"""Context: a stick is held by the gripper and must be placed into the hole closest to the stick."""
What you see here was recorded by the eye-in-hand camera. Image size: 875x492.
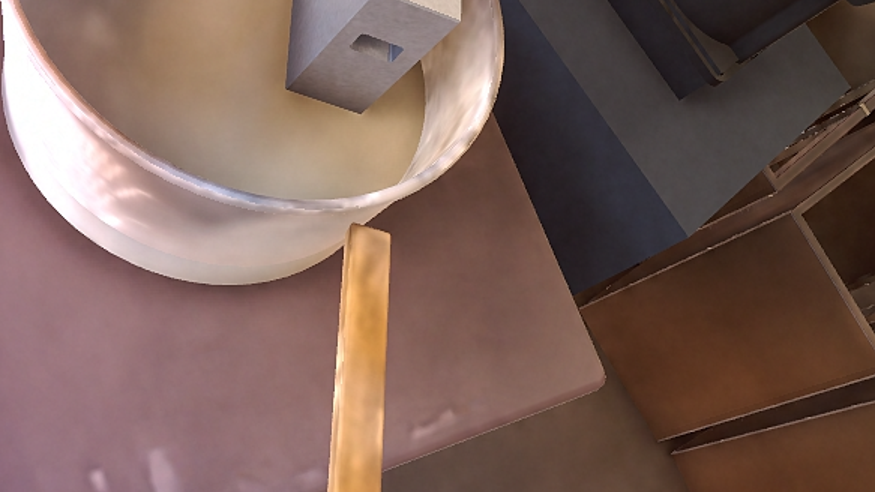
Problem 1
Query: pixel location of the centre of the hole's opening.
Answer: (376, 48)

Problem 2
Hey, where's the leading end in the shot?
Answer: (368, 232)

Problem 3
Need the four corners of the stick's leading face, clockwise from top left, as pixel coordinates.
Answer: (352, 220), (392, 232), (383, 244), (343, 232)

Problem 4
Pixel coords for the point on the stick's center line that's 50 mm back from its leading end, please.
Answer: (358, 416)

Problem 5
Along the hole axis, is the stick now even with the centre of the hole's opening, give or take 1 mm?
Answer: No

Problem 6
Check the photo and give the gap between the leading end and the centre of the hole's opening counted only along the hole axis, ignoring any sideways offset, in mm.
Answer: 50.6 mm

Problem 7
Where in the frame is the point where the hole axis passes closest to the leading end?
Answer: (368, 229)

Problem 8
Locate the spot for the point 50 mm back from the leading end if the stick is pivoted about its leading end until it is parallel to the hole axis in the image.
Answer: (358, 438)

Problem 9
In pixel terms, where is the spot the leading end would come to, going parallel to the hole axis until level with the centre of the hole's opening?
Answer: (376, 52)

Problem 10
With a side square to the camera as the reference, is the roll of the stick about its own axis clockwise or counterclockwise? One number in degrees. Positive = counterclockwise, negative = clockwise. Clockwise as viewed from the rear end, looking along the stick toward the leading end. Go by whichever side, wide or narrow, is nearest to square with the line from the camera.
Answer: -21.9

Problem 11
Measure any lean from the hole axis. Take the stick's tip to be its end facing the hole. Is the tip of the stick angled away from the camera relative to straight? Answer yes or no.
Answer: yes

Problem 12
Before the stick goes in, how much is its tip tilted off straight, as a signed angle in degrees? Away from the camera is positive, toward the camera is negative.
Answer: +13.2°

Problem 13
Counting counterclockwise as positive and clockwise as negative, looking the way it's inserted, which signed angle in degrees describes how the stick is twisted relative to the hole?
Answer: 6.4°

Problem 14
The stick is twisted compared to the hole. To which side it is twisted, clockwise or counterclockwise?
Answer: Counterclockwise

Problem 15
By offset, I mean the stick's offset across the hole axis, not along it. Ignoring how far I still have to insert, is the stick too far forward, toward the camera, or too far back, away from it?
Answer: It's too far back.

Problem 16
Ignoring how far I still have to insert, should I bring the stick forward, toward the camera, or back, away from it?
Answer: I should bring it forward.

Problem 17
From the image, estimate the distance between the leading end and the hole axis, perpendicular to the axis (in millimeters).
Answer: 1.6 mm
